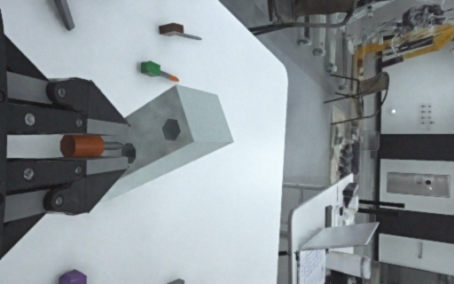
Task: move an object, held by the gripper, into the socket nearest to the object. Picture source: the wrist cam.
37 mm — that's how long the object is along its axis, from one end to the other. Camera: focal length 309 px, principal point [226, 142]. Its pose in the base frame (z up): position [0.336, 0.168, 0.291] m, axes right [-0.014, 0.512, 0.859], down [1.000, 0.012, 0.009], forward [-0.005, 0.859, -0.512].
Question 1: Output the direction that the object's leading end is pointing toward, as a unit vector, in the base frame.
[0.00, 1.00, -0.06]
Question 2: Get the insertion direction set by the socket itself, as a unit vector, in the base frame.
[0.00, 1.00, 0.00]
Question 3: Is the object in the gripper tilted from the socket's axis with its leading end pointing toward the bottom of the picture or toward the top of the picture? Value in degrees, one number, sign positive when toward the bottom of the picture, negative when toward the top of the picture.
0
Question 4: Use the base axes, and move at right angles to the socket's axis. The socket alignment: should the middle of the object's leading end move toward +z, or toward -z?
-z
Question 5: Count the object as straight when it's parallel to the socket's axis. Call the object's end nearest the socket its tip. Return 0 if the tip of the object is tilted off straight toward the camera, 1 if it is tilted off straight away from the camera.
1
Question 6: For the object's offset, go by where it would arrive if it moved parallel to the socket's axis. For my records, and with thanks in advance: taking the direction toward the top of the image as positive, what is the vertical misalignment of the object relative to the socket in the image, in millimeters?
+5 mm
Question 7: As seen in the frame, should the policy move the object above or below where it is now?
Below
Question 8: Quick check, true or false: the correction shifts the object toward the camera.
False
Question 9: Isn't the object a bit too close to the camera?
Yes
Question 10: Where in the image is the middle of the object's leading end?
[123, 145]
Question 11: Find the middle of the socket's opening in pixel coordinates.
[128, 153]
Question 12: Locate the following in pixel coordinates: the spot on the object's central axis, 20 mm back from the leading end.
[95, 145]
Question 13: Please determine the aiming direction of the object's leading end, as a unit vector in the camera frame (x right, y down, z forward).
[0.46, 0.01, 0.89]
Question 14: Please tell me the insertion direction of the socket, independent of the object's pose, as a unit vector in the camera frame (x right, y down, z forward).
[0.51, 0.01, 0.86]
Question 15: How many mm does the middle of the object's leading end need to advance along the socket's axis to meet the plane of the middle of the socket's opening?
8 mm
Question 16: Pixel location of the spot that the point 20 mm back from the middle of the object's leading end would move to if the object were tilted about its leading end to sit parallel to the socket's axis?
[94, 145]
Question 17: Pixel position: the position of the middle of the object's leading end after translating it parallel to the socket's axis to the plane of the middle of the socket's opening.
[132, 145]
